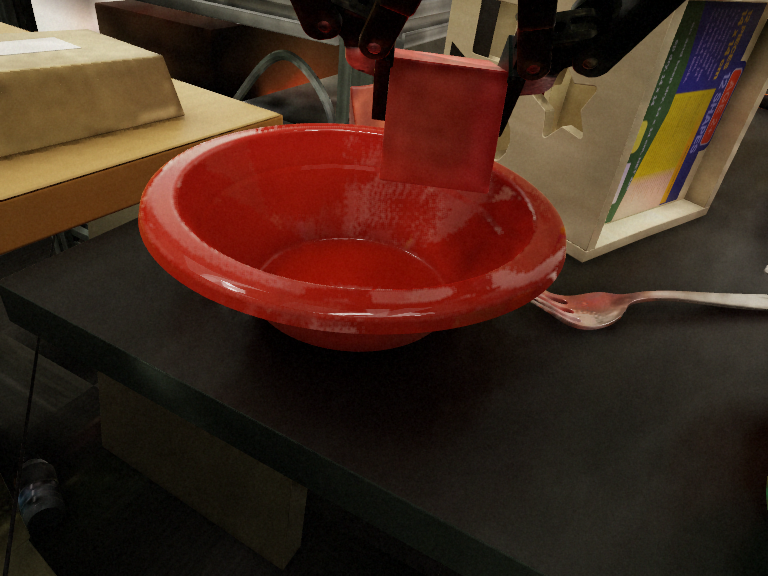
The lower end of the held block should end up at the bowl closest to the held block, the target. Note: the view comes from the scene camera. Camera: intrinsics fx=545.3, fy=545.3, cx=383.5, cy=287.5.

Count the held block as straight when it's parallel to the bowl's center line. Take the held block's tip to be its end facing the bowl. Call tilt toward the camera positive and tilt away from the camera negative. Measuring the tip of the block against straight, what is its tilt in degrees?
+7°
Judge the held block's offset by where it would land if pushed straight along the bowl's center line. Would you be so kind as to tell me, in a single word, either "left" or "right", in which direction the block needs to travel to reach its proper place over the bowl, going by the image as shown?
left
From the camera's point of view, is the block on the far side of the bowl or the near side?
The far side
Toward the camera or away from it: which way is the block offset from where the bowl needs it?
Away
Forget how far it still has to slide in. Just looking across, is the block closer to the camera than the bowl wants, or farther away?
farther away
